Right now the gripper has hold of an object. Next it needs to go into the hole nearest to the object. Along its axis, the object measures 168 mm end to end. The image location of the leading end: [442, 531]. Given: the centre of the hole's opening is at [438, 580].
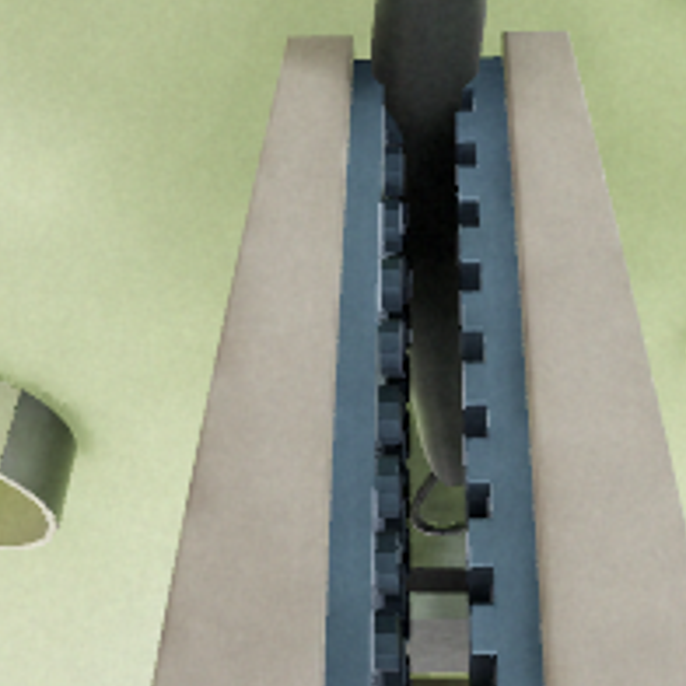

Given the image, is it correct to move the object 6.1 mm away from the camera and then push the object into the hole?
Not yet. That move goes the wrong way. Swing the object's back end 6° away from the camera, pivoting on its leading end. Move the object 6.1 mm toward the camera. Then slide it straight in.
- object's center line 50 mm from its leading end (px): [458, 352]
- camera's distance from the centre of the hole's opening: 14.2 cm
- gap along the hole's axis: 2.5 mm
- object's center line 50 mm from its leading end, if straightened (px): [464, 303]
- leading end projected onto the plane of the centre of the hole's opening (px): [441, 539]
